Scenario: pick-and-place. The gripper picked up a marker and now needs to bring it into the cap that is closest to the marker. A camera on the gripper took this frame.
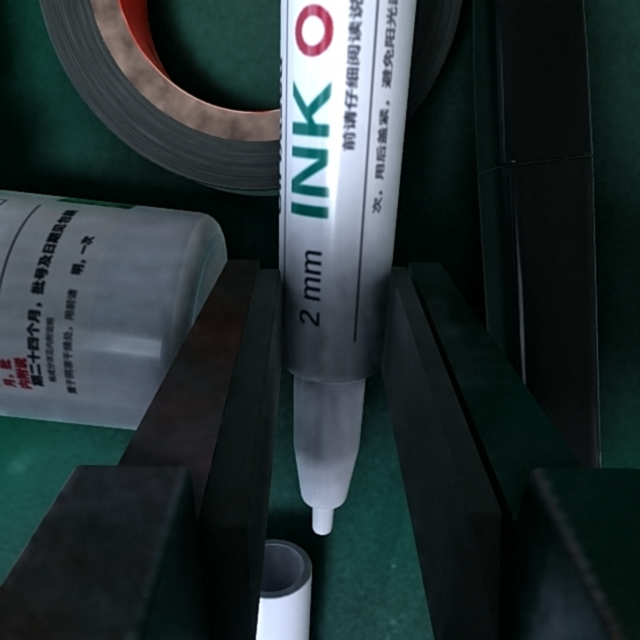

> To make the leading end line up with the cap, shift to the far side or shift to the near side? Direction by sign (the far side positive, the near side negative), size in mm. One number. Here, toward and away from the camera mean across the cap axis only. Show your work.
Leading end at [322, 532], cap at [271, 566]
Gap along the axis ≈ 12.7 mm
Pushed straight in, it lands at [319, 593]
Its miss has a component of 26.3 px to the near side
Scale that way ≈ 4.36 px/mm
Offset = 26.3 / 4.36 = 6.0 mm
=> 6.0
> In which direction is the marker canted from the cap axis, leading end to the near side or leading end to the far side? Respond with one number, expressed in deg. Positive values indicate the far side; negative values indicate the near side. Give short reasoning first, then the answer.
Leading end at [322, 532]
50 mm back along its center line: [336, 235]
If it were straight, that would be at [333, 229]
The difference has a component of 5.3 px to the near side
At about 1.34 px/mm, that's 5.3 / 1.34 = 4.0 mm
Its tail end leans asin(4.0 / 50) = 5° that way, so its leading end points to the far side
=> 5
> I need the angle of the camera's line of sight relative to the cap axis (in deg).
47
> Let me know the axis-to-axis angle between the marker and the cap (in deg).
4
